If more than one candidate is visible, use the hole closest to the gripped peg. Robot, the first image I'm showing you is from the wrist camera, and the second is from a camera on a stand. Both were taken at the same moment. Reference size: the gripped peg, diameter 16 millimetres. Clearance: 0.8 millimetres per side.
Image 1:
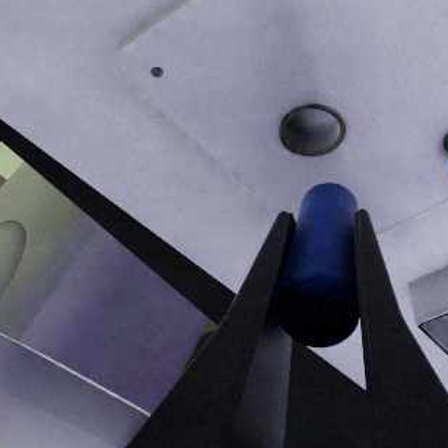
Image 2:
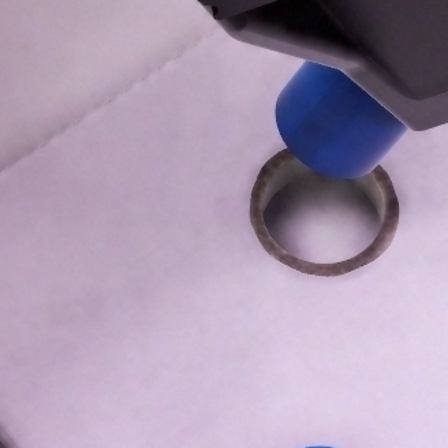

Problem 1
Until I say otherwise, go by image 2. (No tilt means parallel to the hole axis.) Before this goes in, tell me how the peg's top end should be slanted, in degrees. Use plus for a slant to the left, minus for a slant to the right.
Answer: +22°
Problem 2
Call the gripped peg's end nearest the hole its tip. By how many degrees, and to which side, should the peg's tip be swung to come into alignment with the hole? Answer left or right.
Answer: 22 degrees, right
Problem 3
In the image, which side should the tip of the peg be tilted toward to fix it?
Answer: Right
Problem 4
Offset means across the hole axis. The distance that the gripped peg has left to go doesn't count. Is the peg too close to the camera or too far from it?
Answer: Too close
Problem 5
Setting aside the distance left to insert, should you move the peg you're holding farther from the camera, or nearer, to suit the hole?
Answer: Farther
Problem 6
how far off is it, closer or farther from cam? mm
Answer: closer, 3.9 mm
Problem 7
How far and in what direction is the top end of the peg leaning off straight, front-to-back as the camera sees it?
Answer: 10° away from the camera
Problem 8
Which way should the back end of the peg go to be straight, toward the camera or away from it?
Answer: Toward the camera, by 10°.
